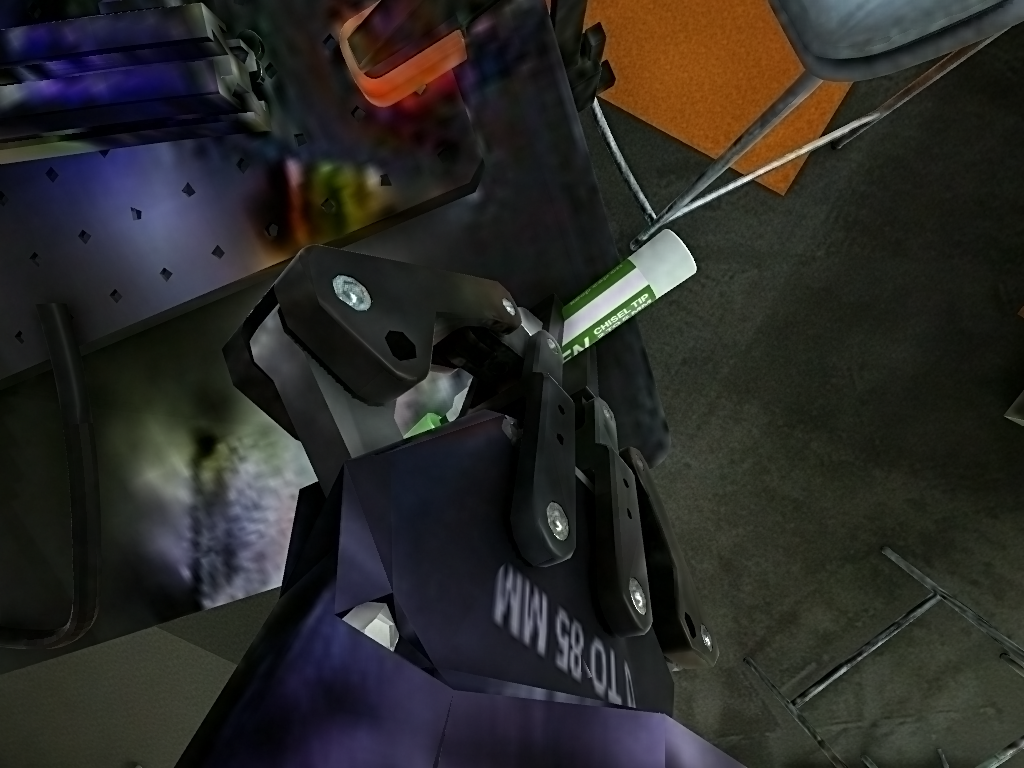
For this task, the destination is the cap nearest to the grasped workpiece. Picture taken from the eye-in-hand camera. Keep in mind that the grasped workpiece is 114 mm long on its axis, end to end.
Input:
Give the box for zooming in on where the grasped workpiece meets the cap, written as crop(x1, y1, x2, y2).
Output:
crop(370, 390, 470, 490)
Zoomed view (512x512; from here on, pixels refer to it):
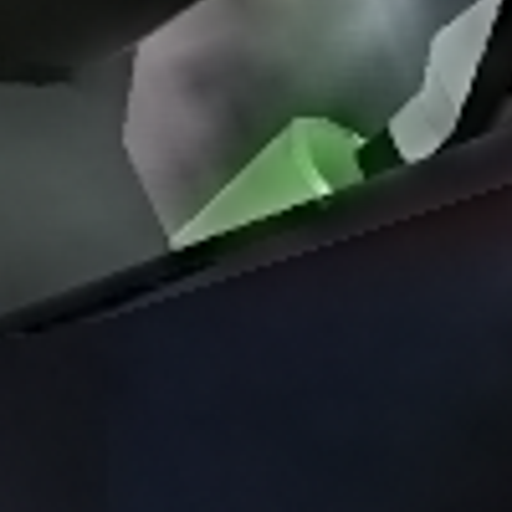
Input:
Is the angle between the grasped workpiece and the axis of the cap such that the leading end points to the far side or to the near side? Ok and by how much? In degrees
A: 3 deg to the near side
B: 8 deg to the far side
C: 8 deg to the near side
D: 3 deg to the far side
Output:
B
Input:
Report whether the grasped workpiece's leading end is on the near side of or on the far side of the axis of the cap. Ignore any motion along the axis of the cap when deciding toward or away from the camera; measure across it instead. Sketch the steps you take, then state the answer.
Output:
Leading end at [373, 172], cap at [367, 186]
Gap along the axis ≈ 3.3 mm
Pushed straight in, it lands at [348, 198]
Its miss has a component of 22.3 px to the near side
Scale that way ≈ 4.4 px/mm
Offset = 22.3 / 4.4 = 5.1 mm
So: Near side
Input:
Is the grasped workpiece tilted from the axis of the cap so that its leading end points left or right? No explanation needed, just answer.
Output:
Left
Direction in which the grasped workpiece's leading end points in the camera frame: [-0.78, 0.56, 0.29]
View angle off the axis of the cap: 68 deg
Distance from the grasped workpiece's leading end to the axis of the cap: 5.1 mm
